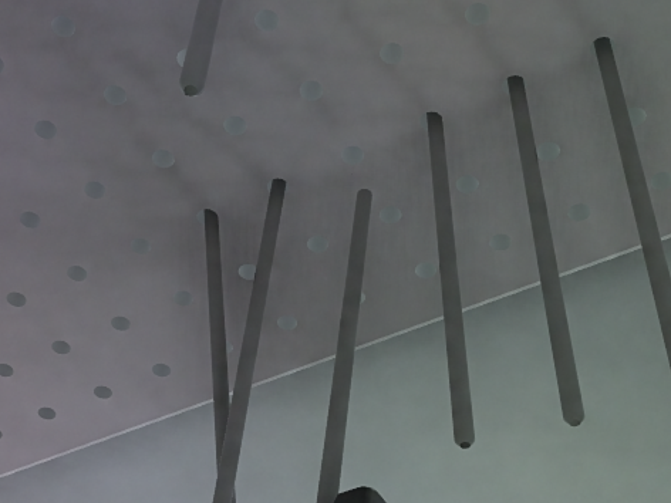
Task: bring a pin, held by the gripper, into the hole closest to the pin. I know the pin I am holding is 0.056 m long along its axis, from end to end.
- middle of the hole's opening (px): [352, 155]
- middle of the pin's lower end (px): [364, 192]
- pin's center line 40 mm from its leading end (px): [332, 458]
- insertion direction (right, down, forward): [0.07, -0.66, 0.75]
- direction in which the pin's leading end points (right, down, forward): [0.12, -0.60, 0.79]
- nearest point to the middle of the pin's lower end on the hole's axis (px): [350, 191]
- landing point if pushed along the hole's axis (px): [366, 155]
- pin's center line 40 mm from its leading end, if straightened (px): [356, 482]

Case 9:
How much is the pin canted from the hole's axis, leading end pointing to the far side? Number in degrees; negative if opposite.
4

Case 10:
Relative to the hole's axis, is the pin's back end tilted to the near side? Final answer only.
yes

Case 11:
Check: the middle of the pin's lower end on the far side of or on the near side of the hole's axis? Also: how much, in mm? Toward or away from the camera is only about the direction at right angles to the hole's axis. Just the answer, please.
0.0 mm

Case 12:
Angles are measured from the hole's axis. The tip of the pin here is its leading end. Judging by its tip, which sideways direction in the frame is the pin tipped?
Right

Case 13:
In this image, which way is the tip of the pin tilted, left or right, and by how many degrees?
Right, 3 degrees
